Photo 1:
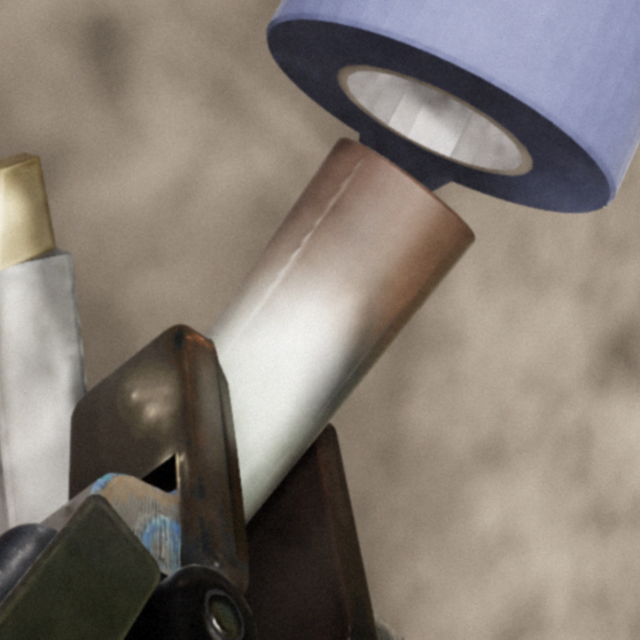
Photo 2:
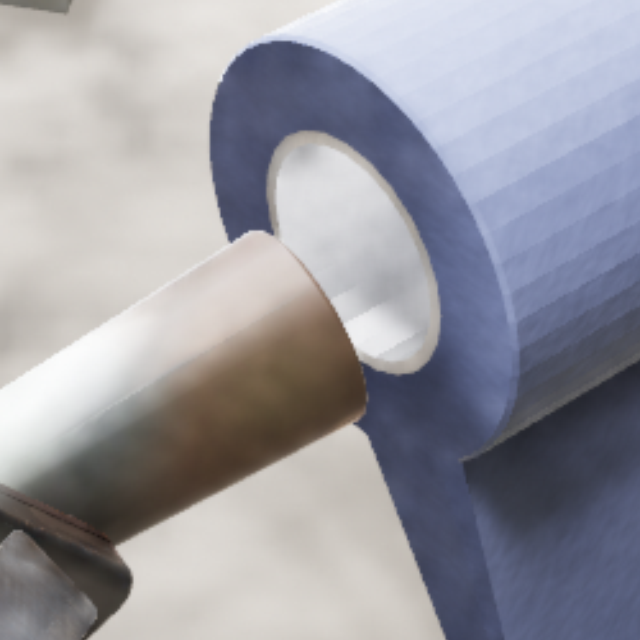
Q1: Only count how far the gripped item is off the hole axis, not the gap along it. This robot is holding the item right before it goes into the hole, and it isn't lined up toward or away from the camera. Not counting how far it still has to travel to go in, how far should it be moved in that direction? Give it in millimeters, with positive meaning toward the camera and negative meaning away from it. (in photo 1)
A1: +4.3 mm
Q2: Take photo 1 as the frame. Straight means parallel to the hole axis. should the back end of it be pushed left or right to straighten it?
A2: right
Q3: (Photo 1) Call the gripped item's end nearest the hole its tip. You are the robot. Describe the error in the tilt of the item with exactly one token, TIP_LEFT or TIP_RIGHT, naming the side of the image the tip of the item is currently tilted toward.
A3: TIP_RIGHT
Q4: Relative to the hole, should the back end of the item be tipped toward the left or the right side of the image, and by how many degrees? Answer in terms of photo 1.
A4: Toward the right side, 10 degrees
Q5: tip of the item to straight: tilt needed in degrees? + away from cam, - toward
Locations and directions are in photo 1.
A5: +6°
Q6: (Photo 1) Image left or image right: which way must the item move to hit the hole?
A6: Image left
